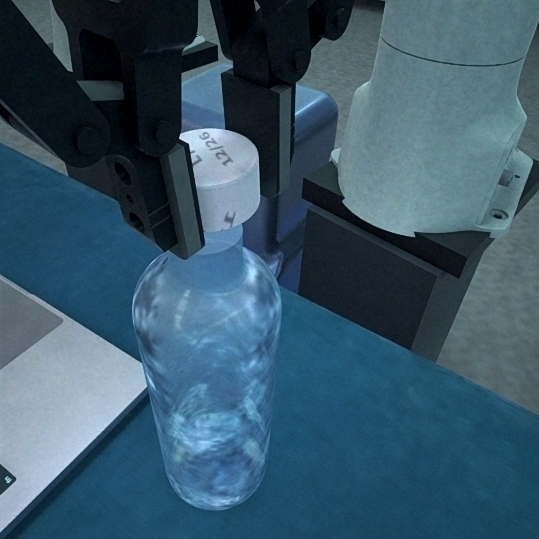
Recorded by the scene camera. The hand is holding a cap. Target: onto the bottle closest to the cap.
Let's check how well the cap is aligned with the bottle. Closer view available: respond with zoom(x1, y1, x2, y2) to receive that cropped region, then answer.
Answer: zoom(120, 120, 280, 280)
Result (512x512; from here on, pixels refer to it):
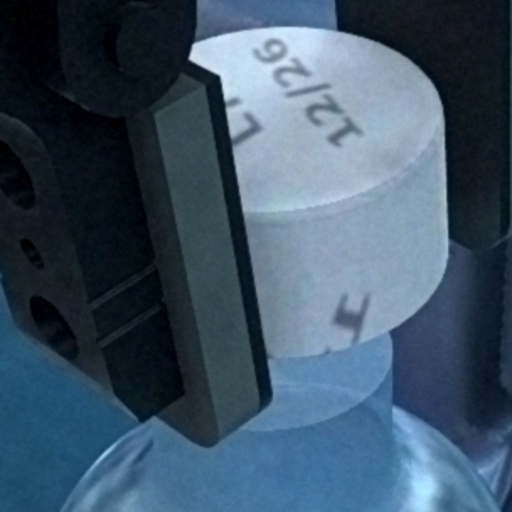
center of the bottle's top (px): [269, 349]
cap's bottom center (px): [289, 255]
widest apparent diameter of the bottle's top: 249 px
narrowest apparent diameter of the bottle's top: 151 px
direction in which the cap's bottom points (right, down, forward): [0.01, 0.70, 0.72]
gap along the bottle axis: 10.7 mm
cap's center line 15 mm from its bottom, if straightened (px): [282, 123]
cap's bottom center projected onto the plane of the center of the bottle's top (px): [294, 339]
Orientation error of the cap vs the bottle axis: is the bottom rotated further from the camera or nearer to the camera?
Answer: further
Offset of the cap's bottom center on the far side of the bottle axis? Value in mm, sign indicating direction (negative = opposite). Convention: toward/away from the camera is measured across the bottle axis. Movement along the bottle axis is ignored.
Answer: 1.5
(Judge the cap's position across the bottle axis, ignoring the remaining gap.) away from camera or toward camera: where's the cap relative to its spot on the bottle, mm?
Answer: away from camera, 1.5 mm
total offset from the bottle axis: 3.0 mm
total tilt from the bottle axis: 4 degrees
